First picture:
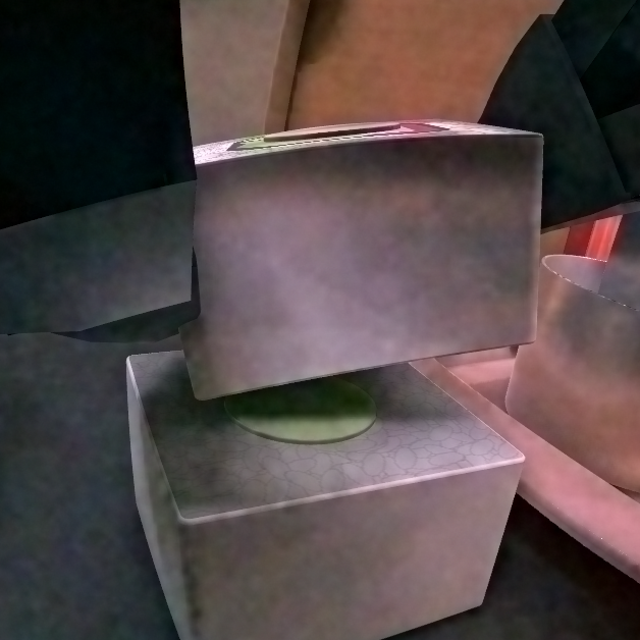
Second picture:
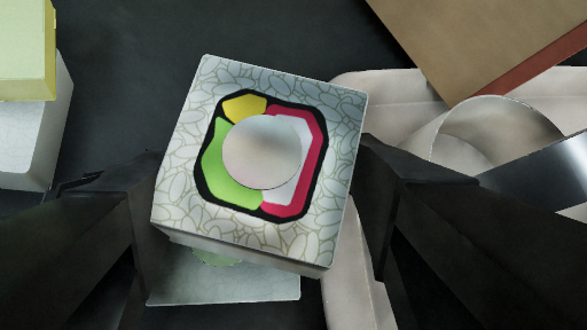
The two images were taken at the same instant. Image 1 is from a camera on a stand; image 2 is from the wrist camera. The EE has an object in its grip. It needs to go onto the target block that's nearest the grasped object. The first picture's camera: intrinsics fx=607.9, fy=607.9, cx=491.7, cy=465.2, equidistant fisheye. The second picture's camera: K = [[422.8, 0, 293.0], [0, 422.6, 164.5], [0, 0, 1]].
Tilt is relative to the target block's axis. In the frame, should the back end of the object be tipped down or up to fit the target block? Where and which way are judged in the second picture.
down
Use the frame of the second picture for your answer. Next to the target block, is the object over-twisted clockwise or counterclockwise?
clockwise
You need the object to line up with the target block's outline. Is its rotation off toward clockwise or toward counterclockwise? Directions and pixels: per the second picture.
It's off toward clockwise.
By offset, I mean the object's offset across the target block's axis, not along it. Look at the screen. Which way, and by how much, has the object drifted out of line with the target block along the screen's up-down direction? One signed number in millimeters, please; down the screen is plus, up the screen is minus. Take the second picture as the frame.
-10 mm
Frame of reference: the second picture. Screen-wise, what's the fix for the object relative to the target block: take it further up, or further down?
Take it further down on the screen.
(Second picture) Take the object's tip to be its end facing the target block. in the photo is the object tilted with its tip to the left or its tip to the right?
right
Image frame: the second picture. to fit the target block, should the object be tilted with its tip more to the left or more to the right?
left
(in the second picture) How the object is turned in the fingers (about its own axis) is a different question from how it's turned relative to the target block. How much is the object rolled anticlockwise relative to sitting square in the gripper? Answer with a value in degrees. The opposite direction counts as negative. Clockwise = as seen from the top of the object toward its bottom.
-16
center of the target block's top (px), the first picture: (307, 395)
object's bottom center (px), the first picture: (346, 314)
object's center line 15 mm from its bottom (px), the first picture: (336, 199)
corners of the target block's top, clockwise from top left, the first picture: (123, 350), (378, 333), (533, 453), (178, 519)
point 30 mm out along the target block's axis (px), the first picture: (346, 127)
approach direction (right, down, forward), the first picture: [-0.23, 0.85, 0.48]
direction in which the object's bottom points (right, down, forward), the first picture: [-0.01, 0.82, 0.58]
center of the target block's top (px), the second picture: (227, 226)
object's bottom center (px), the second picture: (264, 186)
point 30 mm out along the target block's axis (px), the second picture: (248, 202)
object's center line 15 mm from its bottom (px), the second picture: (263, 165)
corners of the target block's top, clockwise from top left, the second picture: (152, 153), (297, 160), (302, 300), (142, 307)
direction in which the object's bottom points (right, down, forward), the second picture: [-0.04, 0.34, 0.94]
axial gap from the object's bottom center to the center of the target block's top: 6 mm
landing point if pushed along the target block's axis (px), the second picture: (259, 192)
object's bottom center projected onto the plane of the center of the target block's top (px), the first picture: (340, 360)
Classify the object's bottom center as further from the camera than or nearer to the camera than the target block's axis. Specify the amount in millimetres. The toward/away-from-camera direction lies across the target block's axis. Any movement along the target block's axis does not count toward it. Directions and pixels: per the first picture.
12 mm further
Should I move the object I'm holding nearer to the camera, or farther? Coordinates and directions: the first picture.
I should move it nearer.
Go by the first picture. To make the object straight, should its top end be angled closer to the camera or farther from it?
It should be angled farther from the camera.
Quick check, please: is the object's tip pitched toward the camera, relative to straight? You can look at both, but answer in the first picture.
No
